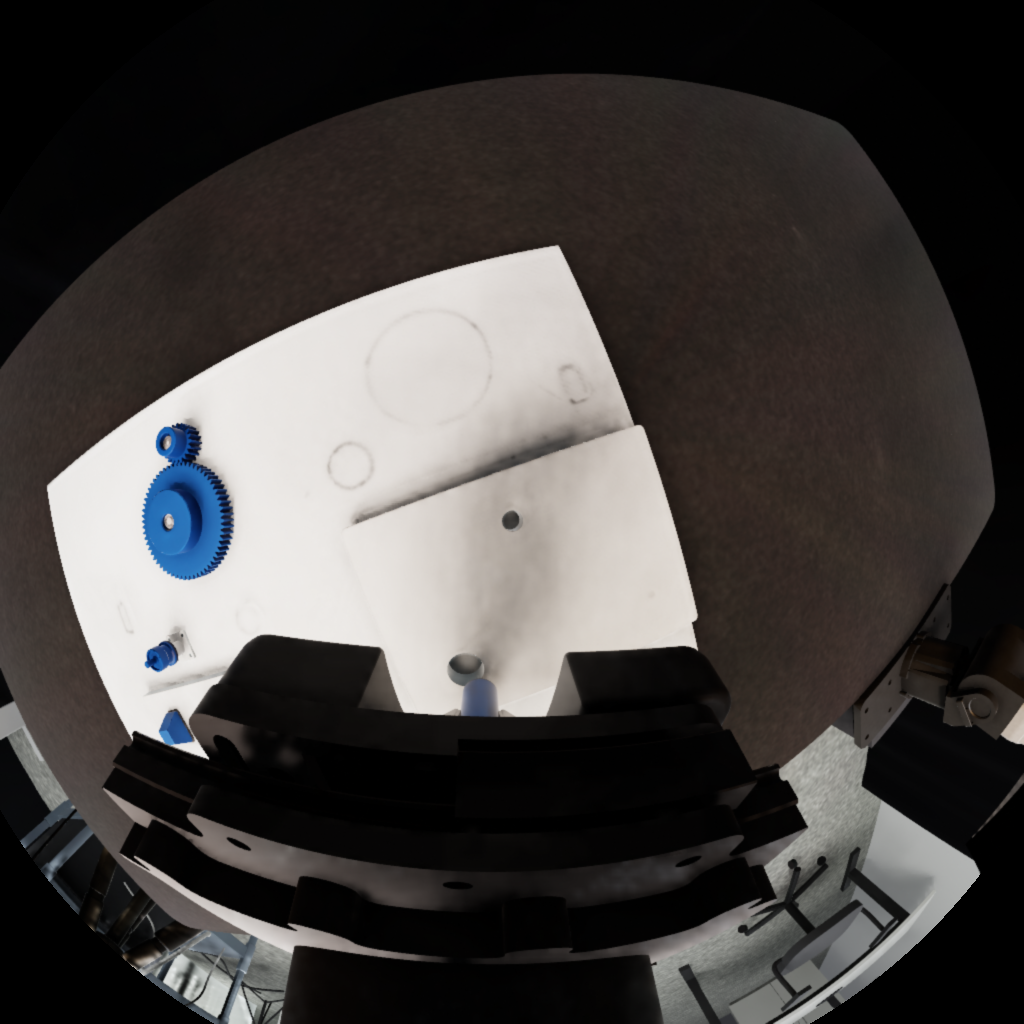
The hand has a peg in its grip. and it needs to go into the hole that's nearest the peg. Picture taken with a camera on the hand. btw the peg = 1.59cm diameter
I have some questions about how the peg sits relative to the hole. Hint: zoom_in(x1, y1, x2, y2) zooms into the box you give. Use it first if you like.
zoom_in(430, 630, 550, 750)
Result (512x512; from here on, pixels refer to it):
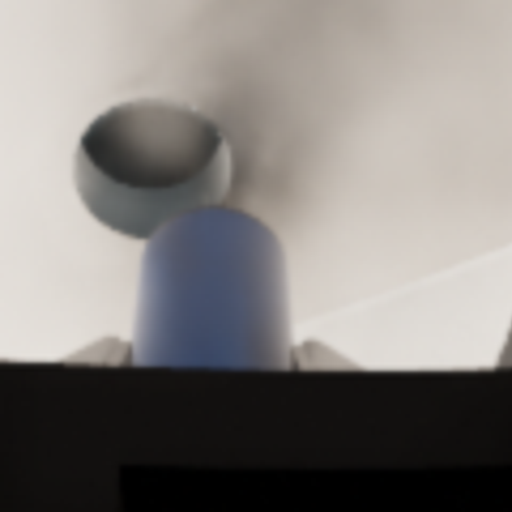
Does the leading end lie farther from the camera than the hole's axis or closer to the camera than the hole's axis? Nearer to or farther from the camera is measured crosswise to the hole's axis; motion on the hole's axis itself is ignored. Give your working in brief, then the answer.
Leading end at (214, 270), hole at (152, 170)
Gap along the axis ≈ 9.4 mm
Pushed straight in, it lands at (210, 233)
Its miss has a component of 66.6 px farther from the camera
Scale that way ≈ 8.04 px/mm
Offset = 66.6 / 8.04 = 8.3 mm
=> Farther
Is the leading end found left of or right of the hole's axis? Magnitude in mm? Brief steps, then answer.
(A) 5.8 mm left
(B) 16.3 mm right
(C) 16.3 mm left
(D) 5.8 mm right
Leading end at (214, 270), hole at (152, 170)
Gap along the axis ≈ 9.4 mm
Pushed straight in, it lands at (210, 233)
Its miss has a component of 52.3 px right
Scale that way ≈ 9.06 px/mm
Offset = 52.3 / 9.06 = 5.8 mm
=> D
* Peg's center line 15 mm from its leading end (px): (212, 334)
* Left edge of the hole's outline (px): (73, 174)
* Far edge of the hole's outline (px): (158, 239)
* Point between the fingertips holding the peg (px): (203, 375)
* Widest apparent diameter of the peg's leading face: 150 px
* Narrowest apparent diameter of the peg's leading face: 130 px
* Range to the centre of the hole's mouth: 19.6 cm
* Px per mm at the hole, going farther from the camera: 8.2
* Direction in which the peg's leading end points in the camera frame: [-0.06, 0.00, 1.00]
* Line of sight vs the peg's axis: 26°
